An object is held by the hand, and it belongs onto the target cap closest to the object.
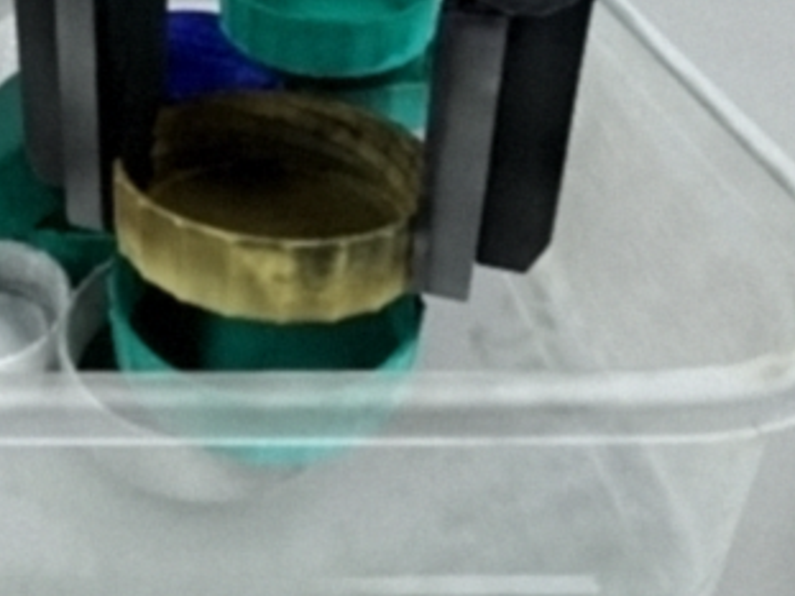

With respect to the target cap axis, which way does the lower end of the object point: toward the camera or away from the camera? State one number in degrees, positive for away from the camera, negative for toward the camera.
-7
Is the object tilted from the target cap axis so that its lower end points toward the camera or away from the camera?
toward
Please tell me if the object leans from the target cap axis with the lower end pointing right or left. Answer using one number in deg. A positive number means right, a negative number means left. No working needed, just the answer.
-1
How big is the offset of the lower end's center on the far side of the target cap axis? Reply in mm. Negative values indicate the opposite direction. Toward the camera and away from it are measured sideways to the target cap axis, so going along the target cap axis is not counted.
-0.1
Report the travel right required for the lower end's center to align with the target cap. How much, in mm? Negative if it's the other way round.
0.0
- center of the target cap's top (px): (265, 281)
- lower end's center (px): (267, 232)
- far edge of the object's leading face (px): (270, 159)
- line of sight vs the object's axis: 58°
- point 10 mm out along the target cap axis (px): (268, 221)
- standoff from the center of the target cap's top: 8.3 mm
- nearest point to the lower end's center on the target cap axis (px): (267, 231)
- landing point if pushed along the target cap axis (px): (265, 282)
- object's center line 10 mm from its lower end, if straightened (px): (270, 168)
